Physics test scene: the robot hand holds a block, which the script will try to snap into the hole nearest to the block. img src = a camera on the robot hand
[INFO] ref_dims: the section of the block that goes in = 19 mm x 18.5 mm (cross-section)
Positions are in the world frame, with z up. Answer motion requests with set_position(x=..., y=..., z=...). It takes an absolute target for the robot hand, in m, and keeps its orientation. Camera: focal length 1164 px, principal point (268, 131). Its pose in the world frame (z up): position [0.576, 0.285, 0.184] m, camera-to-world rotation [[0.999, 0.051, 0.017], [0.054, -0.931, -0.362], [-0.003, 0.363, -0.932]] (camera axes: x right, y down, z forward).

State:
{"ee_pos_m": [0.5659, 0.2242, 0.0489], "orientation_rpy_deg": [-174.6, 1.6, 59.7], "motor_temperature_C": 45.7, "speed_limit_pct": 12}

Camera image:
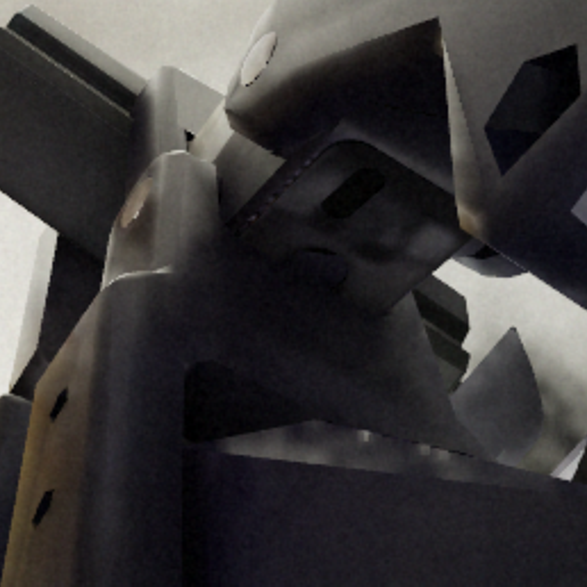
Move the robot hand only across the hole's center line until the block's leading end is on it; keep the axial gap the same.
set_position(x=0.5668, y=0.2257, z=0.0583)
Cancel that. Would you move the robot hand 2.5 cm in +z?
set_position(x=0.5659, y=0.2242, z=0.0739)
